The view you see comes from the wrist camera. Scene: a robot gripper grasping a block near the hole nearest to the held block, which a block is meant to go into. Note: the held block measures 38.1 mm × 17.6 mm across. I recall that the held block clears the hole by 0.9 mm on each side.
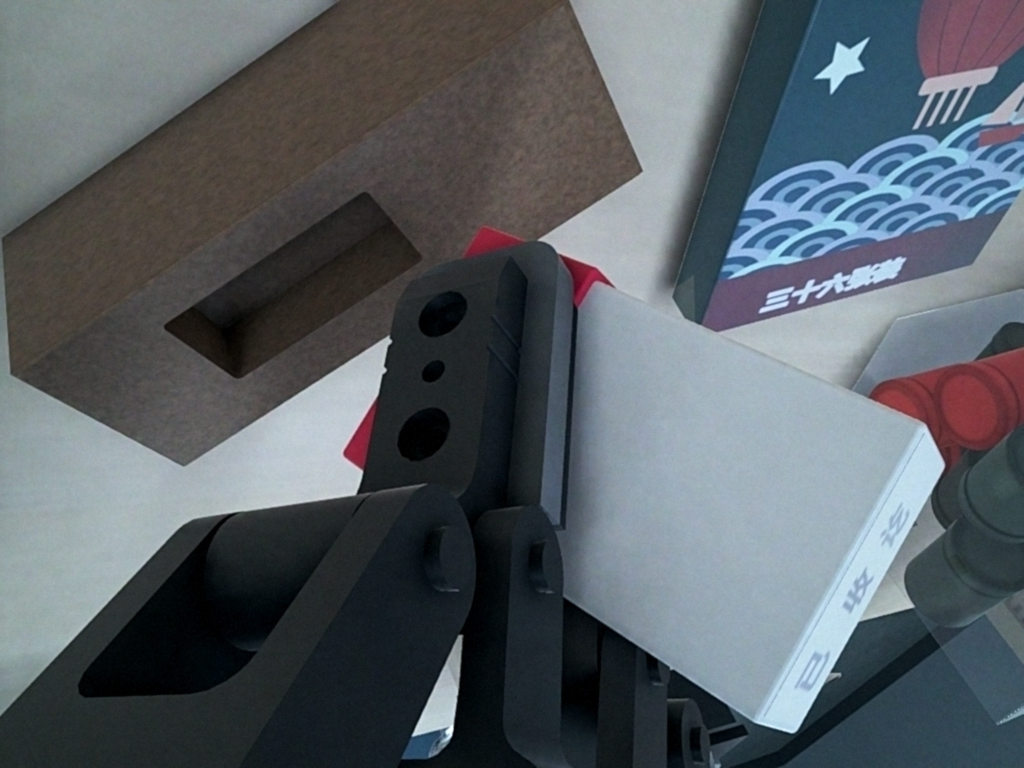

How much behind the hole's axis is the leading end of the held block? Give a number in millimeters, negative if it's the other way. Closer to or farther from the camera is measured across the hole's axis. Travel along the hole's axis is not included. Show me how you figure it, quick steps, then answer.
Leading end at (447, 362), hole at (297, 291)
Gap along the axis ≈ 28.3 mm
Pushed straight in, it lands at (391, 240)
Its miss has a component of 15.2 px toward the viewer
Scale that way ≈ 4.44 px/mm
Offset = 15.2 / 4.44 = 3.4 mm
So: -3.4
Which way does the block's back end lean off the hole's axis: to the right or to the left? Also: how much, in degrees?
Right, 25°
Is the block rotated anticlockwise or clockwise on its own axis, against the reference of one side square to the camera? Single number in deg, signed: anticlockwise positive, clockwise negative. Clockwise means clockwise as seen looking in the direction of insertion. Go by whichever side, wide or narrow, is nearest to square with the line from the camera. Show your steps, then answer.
Across its leading end, its midline runs from (379, 474) to (514, 253)
Square to the camera, that would run from (385, 476) to (509, 249)
So it's rolled about 4° clockwise
So: -4
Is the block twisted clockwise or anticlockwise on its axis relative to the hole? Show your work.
Across its leading end, its midline runs from (379, 474) to (514, 253)
Matched to the hole, that would run from (368, 467) to (523, 263)
So it's rolled about 8° anticlockwise
So: Anticlockwise
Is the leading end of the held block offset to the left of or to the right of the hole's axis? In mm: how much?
Right, 17.5 mm
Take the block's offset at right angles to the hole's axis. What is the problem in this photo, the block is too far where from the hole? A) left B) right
B
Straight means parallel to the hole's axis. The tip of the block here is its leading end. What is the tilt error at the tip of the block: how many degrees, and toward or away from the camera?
14° away from the camera
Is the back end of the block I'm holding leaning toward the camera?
Yes.
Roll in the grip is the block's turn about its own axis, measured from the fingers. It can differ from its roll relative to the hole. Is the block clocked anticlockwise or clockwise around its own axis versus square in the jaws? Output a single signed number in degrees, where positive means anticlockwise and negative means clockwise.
+9
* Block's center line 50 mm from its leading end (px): (731, 516)
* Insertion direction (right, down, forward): [-0.37, -0.73, 0.58]
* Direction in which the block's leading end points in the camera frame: [-0.68, -0.36, 0.64]
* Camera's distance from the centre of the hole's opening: 15.4 cm
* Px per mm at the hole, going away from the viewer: 4.4
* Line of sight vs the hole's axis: 44°
